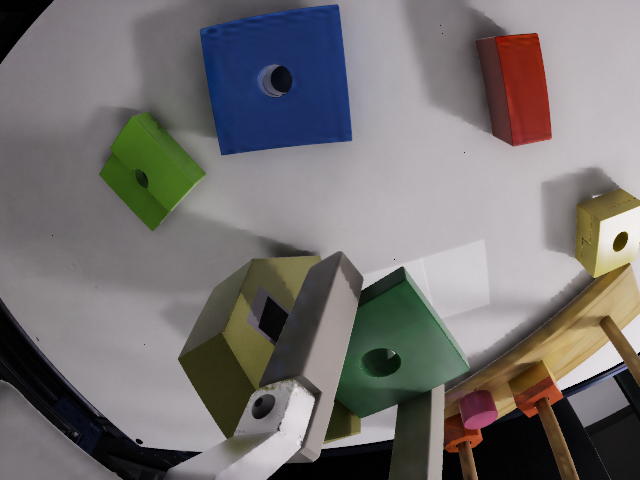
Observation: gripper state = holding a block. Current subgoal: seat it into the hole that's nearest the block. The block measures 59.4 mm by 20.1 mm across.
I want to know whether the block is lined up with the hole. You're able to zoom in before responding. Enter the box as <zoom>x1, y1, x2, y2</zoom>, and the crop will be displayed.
<zoom>220, 210, 490, 480</zoom>
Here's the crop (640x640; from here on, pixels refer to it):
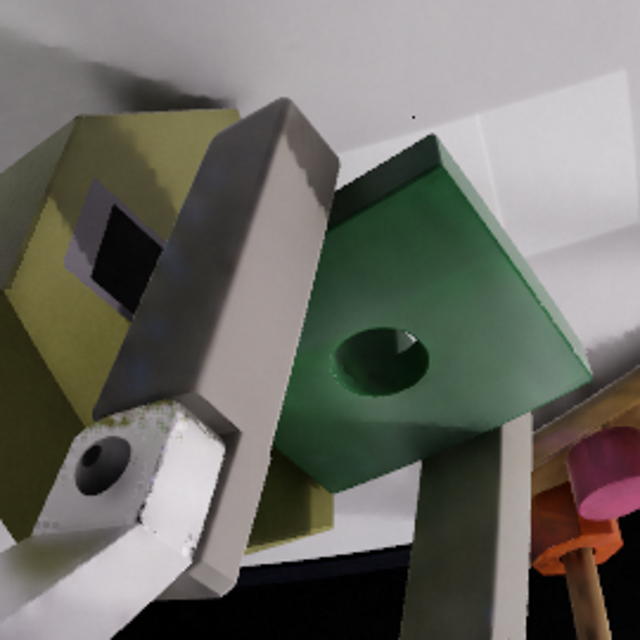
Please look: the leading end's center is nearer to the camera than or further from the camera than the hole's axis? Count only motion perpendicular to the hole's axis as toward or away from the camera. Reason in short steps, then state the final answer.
Leading end at (250, 386), hole at (208, 330)
Gap along the axis ≈ 1.9 mm
Pushed straight in, it lands at (243, 389)
Its miss has a component of 5.5 px further from the camera
Scale that way ≈ 2.62 px/mm
Offset = 5.5 / 2.62 = 2.1 mm
=> further
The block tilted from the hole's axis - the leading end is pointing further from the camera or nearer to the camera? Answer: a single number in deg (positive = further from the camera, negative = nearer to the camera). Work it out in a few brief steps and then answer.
If it were straight, the block would be seen about 59° from end-on
It's seen about 60° from end-on
Its back end leans 60 - 59 = 1° further from the camera, so its leading end points nearer to the camera
=> -1
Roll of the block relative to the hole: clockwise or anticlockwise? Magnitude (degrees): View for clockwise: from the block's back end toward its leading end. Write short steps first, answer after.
Across its leading end, its midline runs from (153, 293) to (333, 460)
Matched to the hole, that would run from (151, 302) to (333, 451)
So it's rolled about 5° clockwise
=> 5° clockwise
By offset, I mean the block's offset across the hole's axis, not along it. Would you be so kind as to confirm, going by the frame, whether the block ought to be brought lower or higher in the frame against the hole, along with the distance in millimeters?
Higher, 14.0 mm
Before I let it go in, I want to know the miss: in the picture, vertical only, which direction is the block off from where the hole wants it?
Down
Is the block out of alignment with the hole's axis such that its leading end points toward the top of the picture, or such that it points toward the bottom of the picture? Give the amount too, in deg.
0°
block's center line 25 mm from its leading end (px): (355, 336)
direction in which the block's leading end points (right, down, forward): [-0.78, 0.53, 0.33]
